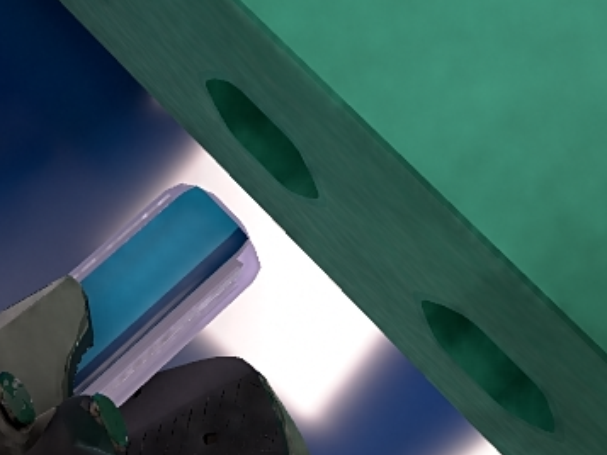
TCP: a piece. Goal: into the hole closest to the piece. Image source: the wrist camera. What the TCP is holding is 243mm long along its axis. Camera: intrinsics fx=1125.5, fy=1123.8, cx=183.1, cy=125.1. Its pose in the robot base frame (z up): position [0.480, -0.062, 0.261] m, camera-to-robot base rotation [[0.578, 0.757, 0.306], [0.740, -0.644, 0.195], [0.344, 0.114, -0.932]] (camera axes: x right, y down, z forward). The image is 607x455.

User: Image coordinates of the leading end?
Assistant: (228, 218)
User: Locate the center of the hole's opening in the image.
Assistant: (261, 139)
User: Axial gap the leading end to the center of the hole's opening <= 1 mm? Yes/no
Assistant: no
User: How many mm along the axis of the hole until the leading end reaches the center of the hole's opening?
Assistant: 12.2 mm
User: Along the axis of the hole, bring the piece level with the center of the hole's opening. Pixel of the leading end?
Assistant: (276, 175)
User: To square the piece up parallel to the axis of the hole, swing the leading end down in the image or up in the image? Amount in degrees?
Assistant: up, 0.2°
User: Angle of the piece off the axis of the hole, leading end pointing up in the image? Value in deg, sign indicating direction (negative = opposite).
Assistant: -0.2
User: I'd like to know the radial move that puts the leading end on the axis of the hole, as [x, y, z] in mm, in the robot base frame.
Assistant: [-9.8, 0.0, 6.3]
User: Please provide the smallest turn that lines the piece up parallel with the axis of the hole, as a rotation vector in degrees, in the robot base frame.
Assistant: [4, 0, 2]
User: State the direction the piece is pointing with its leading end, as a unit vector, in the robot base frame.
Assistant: [0.03, 1.00, -0.07]
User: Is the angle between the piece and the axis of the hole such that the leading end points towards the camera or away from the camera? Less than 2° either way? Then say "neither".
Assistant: away
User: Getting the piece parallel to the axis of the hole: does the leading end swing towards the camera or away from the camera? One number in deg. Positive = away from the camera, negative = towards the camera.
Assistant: -4.3
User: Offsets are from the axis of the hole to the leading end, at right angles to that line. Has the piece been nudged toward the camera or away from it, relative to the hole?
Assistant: Away from it
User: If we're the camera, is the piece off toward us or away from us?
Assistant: away from us
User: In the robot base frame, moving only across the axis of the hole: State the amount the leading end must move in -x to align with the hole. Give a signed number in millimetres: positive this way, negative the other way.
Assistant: 9.8
